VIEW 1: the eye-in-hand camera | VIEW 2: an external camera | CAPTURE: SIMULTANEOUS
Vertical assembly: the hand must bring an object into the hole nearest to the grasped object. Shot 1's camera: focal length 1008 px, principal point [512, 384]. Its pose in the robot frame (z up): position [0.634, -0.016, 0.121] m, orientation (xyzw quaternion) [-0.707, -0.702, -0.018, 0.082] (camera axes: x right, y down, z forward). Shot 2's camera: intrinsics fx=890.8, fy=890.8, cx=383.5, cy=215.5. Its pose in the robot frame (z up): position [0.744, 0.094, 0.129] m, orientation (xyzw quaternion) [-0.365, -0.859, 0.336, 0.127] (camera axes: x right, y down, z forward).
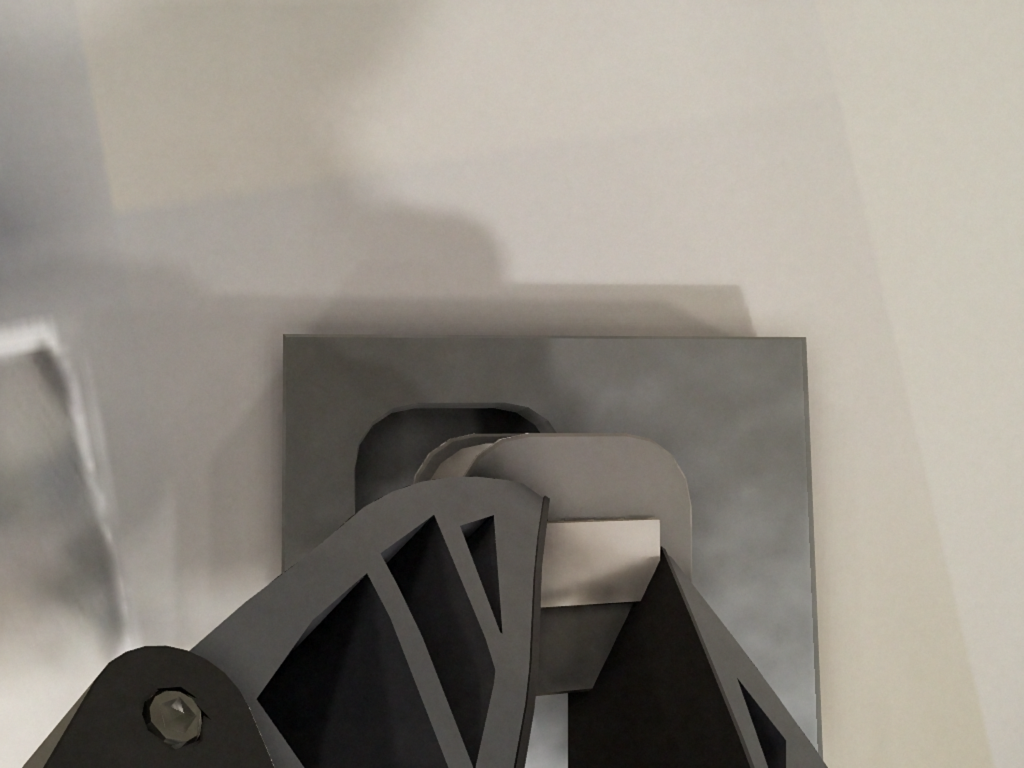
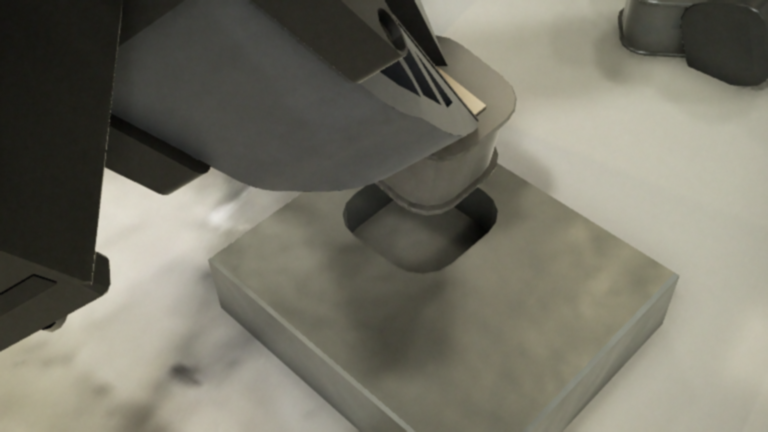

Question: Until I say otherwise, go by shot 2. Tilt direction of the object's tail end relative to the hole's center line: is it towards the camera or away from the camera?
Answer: Towards
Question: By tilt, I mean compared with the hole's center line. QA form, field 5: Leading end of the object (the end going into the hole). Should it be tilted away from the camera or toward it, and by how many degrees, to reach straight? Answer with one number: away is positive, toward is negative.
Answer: -9°
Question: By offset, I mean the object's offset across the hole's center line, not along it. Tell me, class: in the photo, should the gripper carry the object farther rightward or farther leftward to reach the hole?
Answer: It should carry it farther leftward.
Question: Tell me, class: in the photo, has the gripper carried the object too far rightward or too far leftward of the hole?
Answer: It has carried it too far rightward.
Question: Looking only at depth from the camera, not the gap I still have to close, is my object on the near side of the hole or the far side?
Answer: It's on the near side.
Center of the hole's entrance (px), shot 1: [462, 509]
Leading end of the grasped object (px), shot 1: [515, 543]
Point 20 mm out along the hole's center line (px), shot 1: [476, 515]
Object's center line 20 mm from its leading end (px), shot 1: [580, 562]
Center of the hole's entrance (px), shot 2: [420, 212]
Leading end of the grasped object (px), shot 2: [424, 153]
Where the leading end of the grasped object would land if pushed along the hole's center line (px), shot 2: [423, 229]
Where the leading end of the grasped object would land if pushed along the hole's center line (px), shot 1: [491, 532]
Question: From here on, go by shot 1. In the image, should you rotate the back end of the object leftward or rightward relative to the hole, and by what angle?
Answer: Leftward, 11°
